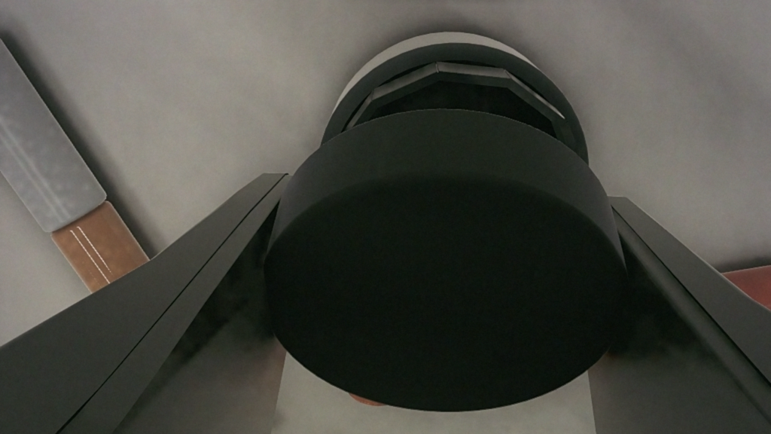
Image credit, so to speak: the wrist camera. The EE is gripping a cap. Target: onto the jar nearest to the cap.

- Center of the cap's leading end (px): (441, 244)
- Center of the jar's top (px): (456, 204)
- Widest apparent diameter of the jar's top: 262 px
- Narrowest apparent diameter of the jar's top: 244 px
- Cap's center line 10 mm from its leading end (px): (440, 298)
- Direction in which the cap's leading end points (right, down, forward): [0.07, -0.69, 0.72]
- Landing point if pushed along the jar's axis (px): (438, 217)
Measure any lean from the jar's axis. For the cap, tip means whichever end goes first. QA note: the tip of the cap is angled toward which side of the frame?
Right
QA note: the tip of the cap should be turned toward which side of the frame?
Left
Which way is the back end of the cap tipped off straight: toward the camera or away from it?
The back end is tipped away from the camera.
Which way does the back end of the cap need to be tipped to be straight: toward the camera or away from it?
The back end needs to be tipped toward the camera.
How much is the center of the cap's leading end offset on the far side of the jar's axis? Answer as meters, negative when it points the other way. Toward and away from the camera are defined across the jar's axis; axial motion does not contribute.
+0.0017
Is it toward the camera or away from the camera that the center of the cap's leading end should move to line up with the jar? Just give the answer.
Toward
